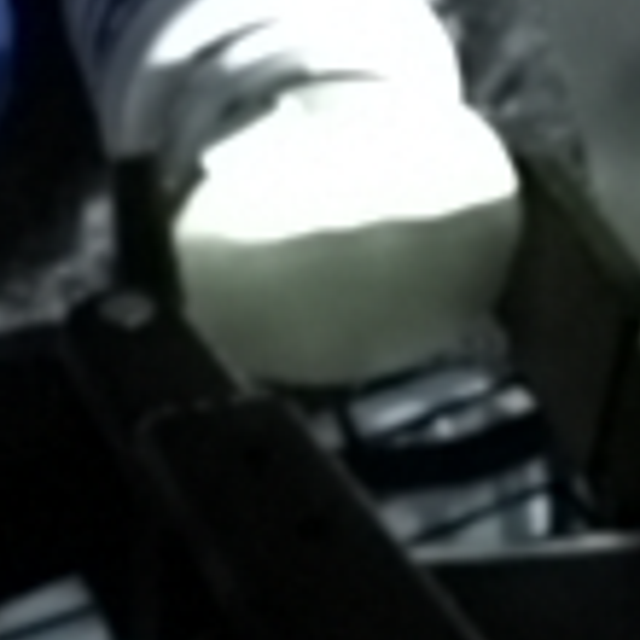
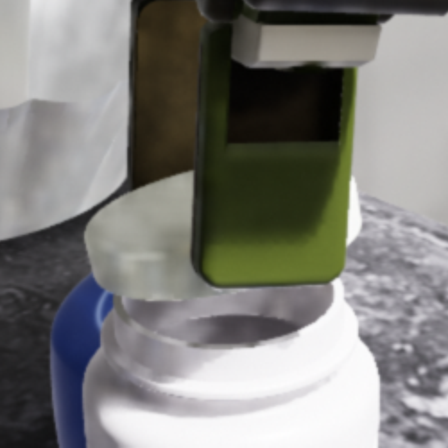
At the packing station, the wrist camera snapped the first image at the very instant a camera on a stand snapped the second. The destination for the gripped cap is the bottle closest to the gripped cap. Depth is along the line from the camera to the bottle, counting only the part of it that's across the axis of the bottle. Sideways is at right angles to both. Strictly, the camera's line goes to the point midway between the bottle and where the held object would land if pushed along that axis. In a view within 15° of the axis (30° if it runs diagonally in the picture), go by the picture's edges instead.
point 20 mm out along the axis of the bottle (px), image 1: (372, 280)
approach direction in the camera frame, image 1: [-0.18, -0.52, 0.84]
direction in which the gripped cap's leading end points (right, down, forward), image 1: [-0.03, -0.64, 0.77]
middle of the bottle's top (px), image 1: (321, 187)
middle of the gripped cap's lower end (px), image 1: (336, 221)
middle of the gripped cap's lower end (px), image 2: (227, 245)
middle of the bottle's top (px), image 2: (228, 292)
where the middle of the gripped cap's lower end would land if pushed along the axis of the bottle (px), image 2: (228, 290)
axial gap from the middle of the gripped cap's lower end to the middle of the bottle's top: 7.9 mm
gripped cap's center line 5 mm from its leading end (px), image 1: (343, 249)

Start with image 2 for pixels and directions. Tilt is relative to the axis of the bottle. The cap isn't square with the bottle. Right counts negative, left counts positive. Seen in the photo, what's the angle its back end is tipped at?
10°

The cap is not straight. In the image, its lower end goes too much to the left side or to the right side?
right
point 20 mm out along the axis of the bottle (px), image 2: (225, 176)
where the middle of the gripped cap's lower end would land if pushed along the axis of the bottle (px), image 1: (318, 186)

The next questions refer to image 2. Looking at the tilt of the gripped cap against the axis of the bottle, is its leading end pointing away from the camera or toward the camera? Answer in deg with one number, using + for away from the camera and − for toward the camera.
-6
